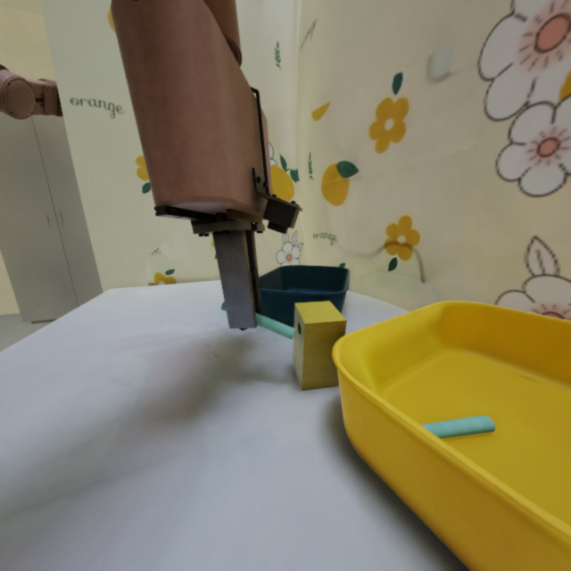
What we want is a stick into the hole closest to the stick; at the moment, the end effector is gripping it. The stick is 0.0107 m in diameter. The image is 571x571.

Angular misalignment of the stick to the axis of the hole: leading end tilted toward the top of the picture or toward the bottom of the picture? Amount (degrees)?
27° down

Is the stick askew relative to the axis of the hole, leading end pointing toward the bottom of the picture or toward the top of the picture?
down

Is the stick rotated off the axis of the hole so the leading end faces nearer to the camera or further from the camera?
nearer

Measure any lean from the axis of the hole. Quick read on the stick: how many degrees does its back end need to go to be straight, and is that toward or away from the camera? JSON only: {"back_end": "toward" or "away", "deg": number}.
{"back_end": "toward", "deg": 10}

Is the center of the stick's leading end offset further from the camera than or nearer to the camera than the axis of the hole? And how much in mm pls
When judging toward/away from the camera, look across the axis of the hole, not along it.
Can't tell exactly from this view: probably between 13.0 mm nearer and 6.0 mm further. I'd look again from closer, or from another side.
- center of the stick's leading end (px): (294, 334)
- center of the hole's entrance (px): (299, 328)
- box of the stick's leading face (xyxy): [291, 328, 296, 339]
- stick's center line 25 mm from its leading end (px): (269, 324)
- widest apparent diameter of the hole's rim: 12 px
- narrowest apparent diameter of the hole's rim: 3 px
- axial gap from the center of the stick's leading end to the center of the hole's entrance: 5.8 mm
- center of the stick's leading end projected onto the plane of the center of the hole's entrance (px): (300, 333)
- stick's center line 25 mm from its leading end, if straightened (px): (267, 336)
